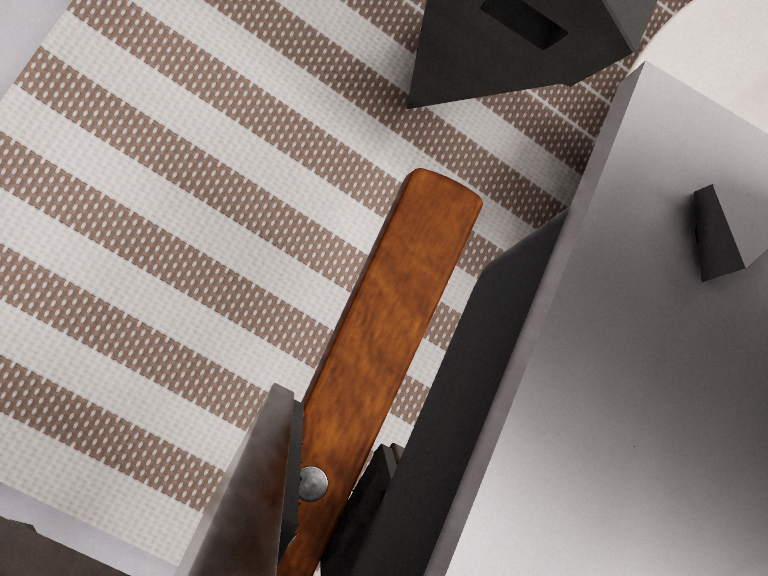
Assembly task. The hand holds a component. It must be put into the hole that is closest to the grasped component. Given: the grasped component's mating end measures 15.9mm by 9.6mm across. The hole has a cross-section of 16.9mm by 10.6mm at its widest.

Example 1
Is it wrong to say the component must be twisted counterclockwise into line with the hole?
Yes
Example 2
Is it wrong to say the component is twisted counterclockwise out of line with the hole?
No
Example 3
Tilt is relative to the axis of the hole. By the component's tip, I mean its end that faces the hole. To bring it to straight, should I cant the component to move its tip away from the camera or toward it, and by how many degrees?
Tip toward the camera, 3.5°
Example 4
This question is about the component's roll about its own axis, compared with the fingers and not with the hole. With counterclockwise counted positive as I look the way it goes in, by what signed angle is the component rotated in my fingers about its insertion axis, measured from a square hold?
9.7°
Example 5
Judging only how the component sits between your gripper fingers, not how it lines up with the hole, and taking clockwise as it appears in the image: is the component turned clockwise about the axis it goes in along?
No
